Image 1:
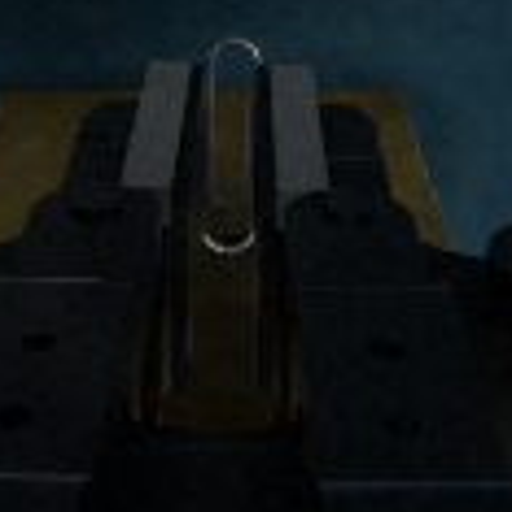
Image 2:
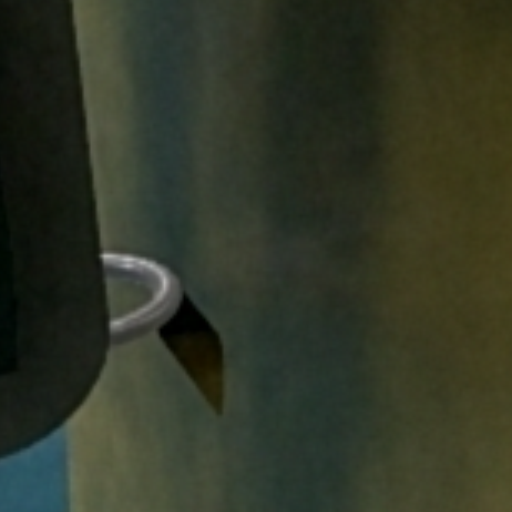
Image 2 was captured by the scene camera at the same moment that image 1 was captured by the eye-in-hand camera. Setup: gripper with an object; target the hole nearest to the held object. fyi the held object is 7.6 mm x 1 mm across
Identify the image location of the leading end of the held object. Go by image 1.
[228, 253]

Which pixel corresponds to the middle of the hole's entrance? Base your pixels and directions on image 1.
[261, 243]

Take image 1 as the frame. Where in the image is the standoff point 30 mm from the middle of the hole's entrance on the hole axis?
[268, 31]

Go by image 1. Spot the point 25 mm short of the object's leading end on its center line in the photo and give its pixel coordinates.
[231, 66]

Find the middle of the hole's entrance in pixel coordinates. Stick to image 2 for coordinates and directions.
[187, 335]

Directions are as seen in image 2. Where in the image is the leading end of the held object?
[178, 281]

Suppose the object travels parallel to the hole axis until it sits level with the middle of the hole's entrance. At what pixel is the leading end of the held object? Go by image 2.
[218, 276]

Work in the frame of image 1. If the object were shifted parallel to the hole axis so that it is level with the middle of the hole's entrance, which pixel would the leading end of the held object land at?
[228, 263]

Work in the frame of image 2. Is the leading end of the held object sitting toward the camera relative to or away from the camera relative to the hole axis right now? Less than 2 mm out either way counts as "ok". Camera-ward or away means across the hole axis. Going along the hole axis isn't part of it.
toward

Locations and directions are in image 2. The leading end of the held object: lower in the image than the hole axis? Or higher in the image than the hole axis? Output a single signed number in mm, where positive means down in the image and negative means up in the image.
-2

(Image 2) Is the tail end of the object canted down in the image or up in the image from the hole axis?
down

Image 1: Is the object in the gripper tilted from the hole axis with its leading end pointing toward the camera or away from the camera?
toward
